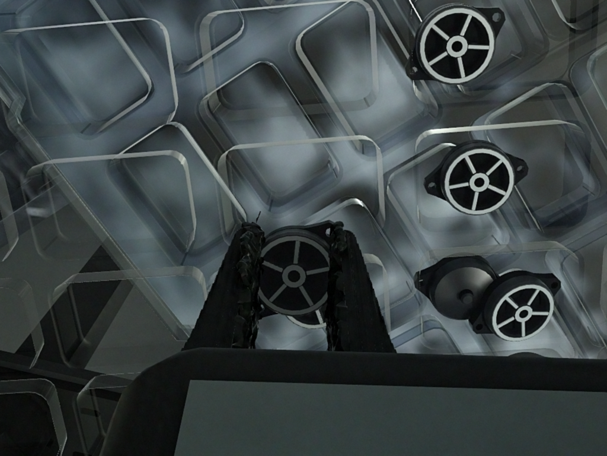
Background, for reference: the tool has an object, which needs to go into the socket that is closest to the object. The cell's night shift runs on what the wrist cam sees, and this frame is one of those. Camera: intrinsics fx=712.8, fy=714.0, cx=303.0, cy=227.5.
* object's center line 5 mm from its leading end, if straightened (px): (294, 277)
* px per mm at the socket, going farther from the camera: 3.8
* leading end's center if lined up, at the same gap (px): (298, 235)
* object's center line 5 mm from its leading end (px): (294, 274)
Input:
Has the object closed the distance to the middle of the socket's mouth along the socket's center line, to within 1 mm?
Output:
no
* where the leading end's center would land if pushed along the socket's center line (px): (299, 223)
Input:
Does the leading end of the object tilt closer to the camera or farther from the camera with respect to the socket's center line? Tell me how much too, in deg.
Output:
8° farther
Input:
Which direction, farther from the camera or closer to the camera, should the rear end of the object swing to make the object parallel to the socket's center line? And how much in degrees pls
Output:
8° farther
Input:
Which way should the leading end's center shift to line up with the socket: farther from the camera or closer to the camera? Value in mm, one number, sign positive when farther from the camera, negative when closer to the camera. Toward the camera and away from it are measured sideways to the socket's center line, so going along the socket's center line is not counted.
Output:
-7.6
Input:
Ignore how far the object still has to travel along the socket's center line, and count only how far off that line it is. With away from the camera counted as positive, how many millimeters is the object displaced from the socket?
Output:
7.6 mm
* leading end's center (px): (294, 267)
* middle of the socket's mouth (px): (301, 195)
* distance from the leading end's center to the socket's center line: 7.6 mm
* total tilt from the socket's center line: 8°
